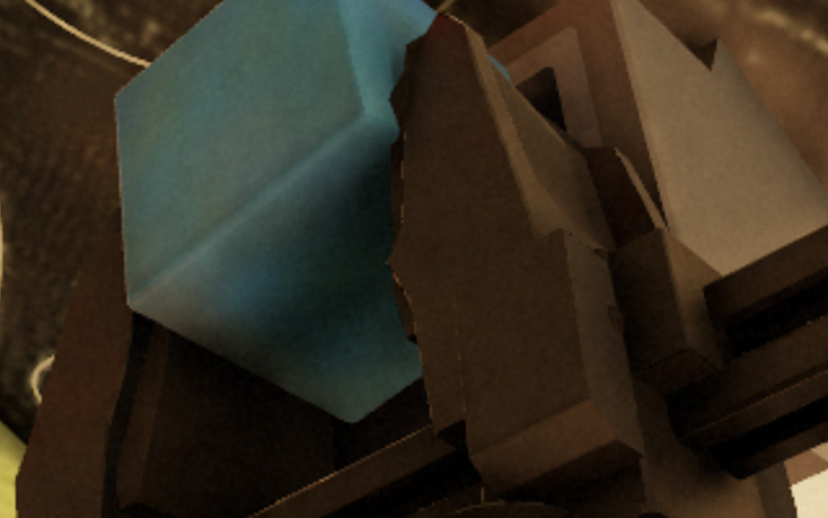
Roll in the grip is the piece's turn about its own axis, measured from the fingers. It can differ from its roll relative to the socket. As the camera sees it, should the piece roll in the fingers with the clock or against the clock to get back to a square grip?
with the clock

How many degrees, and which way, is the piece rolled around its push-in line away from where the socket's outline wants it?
8° counterclockwise.
